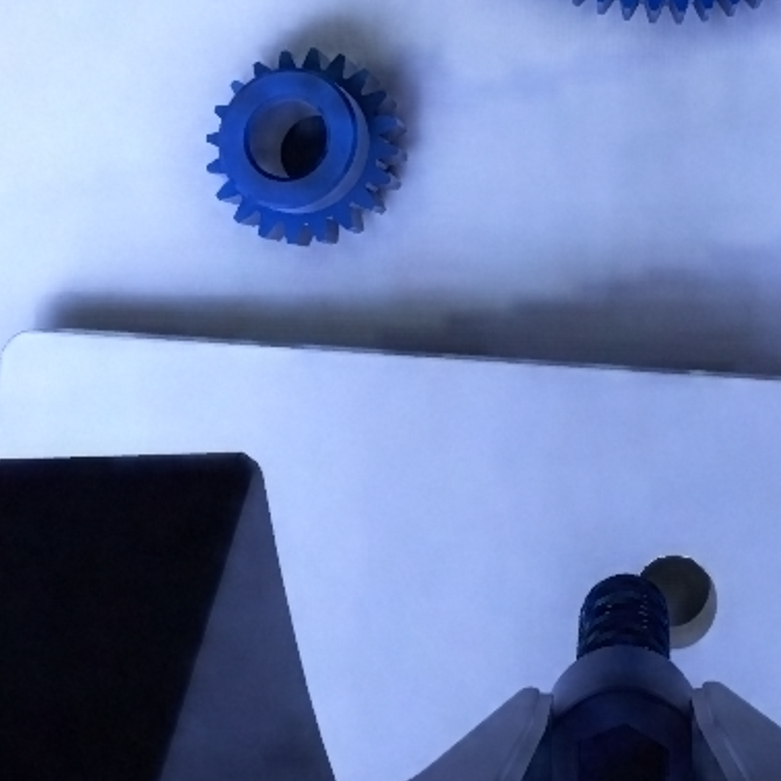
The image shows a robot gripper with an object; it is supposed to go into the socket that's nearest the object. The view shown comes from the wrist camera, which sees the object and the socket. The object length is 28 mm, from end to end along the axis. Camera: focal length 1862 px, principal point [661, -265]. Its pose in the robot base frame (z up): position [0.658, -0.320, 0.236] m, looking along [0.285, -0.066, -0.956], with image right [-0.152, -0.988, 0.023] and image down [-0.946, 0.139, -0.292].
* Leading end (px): [624, 616]
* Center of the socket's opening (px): [673, 601]
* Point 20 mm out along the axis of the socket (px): [680, 633]
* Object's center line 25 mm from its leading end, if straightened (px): [625, 667]
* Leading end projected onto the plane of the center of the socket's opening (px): [623, 569]
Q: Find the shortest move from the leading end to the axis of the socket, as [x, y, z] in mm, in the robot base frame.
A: [-4.0, -4.8, 0.0]
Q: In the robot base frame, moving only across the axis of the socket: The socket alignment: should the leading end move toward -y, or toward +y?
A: -y
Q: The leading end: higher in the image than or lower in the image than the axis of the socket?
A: Higher
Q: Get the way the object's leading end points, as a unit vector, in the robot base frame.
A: [0.24, -0.05, -0.97]
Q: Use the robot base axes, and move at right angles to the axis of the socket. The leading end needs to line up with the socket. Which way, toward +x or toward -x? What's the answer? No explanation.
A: -x
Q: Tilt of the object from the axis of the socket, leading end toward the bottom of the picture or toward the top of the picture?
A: Up
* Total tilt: 14°
